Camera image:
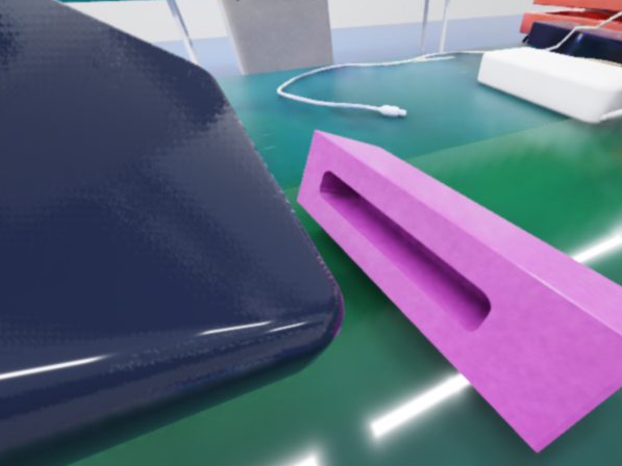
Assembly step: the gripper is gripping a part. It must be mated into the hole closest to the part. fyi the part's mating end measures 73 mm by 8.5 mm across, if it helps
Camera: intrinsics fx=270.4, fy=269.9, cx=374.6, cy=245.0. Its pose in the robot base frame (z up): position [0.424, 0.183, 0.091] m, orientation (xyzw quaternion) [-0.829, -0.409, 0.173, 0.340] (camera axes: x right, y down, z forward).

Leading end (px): [257, 172]
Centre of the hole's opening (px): [382, 232]
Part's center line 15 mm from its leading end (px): [155, 149]
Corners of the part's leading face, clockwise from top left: [217, 73], [360, 307], [328, 343], [207, 106]
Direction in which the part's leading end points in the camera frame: [0.65, 0.01, 0.76]
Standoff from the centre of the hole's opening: 39.6 mm
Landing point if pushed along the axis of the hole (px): [397, 189]
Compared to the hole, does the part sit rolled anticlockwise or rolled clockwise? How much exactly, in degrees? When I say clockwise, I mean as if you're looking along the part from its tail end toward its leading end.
Clockwise, 12°
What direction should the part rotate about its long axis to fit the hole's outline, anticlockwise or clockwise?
Anticlockwise
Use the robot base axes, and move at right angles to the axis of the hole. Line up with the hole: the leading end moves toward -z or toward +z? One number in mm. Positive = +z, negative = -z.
-12.5
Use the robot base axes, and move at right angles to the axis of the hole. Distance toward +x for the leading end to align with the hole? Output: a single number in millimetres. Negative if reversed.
1.3
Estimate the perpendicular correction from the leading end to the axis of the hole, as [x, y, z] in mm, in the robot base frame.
[1.3, -6.4, -12.5]
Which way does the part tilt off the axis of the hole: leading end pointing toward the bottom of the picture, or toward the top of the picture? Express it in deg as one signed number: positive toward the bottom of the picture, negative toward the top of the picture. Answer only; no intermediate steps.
5
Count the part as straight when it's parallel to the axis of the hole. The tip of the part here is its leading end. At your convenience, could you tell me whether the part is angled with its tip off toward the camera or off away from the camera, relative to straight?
Away
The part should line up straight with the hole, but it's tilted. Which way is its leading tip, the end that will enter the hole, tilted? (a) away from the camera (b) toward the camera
a
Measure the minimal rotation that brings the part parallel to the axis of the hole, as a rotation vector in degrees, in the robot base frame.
[7, -1, -2]
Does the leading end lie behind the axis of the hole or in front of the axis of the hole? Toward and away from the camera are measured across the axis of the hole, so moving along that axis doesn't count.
In front
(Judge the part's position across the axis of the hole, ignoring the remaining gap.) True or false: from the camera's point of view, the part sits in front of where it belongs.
True
